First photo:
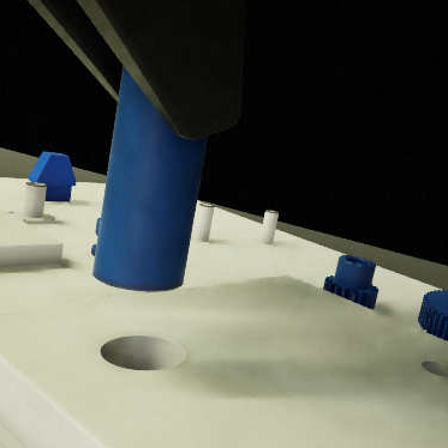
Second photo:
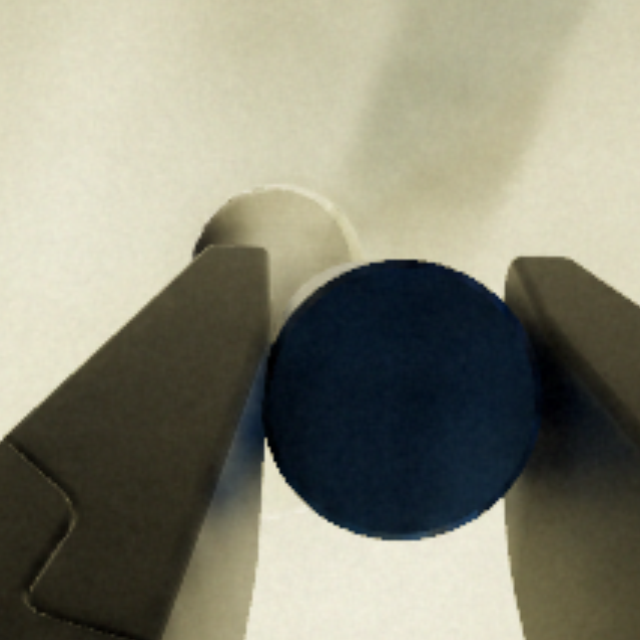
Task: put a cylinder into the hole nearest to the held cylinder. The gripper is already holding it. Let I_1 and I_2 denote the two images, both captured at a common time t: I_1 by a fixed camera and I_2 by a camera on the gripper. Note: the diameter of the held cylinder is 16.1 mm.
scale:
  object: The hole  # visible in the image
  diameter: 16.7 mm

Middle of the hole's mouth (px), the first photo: [144, 351]
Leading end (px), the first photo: [138, 280]
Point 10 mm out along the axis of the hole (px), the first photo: [151, 307]
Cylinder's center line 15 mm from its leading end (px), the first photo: [151, 203]
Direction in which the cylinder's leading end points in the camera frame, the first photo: [-0.20, 0.97, 0.12]
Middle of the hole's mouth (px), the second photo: [277, 273]
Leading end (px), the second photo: [365, 354]
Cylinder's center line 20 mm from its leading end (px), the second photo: [377, 369]
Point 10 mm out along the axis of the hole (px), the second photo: [282, 277]
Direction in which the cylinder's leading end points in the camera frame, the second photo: [0.07, 0.09, 0.99]
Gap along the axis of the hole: 18.7 mm
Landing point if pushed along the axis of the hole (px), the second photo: [347, 338]
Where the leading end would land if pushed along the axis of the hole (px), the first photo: [125, 370]

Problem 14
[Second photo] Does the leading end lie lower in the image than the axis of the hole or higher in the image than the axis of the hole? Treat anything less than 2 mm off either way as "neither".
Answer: Lower

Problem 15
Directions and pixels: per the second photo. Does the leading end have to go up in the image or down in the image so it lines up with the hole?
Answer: Up

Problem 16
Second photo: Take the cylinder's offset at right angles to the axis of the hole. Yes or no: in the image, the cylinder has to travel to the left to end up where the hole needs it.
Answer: Yes

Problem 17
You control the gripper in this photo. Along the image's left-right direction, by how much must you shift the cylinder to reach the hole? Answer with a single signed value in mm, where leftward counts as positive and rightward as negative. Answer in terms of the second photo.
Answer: +6.8 mm

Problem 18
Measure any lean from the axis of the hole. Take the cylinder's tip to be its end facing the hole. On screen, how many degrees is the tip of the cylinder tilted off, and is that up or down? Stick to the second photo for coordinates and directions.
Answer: 2°, down

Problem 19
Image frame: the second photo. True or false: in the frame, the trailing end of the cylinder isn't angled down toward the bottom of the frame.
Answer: True

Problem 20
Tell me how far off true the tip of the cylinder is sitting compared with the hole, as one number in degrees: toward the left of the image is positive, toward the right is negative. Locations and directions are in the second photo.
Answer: -3°

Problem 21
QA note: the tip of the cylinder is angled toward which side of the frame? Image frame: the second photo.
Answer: Right
